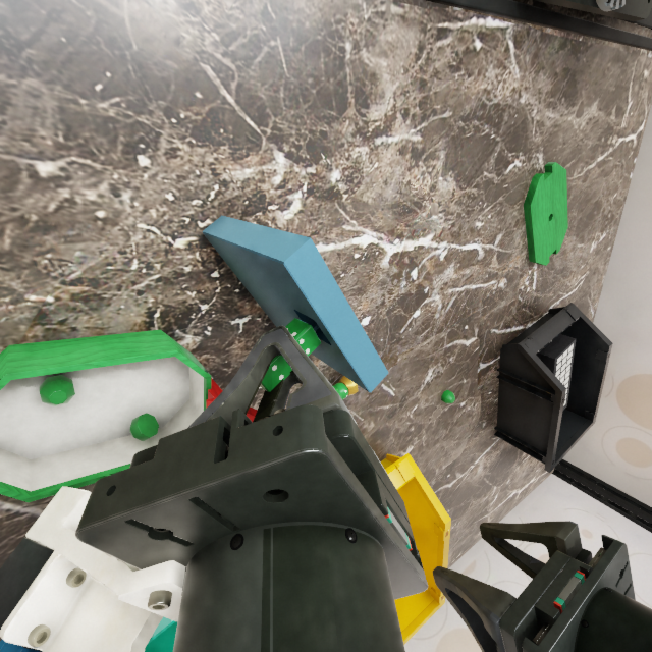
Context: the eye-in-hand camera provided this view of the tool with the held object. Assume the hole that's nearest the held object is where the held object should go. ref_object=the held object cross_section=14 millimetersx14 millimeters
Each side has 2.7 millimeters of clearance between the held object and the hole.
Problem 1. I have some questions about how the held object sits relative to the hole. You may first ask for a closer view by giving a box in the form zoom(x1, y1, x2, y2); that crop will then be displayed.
zoom(230, 270, 340, 380)
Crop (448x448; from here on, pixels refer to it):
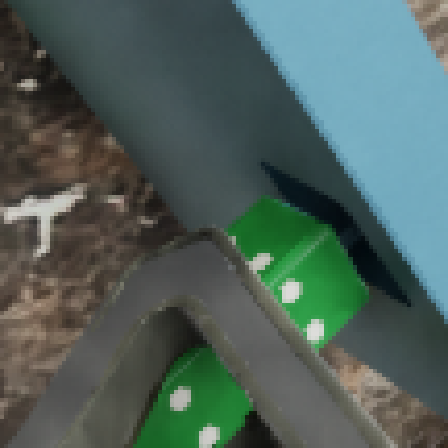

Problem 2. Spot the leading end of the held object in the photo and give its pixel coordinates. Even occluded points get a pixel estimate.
[319, 244]

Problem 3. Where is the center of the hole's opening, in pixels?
[335, 233]

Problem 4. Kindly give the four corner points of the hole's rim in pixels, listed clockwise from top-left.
[255, 157], [343, 204], [416, 311], [328, 259]

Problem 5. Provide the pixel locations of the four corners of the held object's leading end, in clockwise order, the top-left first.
[262, 189], [331, 219], [377, 299], [308, 266]

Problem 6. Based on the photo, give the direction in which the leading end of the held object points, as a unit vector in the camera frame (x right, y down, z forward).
[0.67, -0.66, 0.34]

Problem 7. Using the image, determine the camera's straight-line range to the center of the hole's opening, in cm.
19.0 cm

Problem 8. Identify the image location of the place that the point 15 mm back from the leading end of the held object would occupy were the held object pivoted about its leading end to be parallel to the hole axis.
[233, 329]

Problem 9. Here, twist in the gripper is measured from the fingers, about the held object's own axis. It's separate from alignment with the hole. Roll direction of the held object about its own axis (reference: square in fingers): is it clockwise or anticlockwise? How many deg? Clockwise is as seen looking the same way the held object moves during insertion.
clockwise, 0.6°

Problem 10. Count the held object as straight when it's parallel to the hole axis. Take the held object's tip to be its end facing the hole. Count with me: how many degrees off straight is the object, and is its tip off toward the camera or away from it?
5.7 degrees, away from the camera.

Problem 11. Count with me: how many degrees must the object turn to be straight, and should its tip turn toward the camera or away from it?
5.7 degrees, toward the camera.

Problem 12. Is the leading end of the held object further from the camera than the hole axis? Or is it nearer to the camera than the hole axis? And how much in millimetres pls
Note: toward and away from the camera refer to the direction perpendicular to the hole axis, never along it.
Hard to tell from this view: somewhere between 5.0 mm nearer and 5.0 mm further. I'd look again from closer, or from another side.
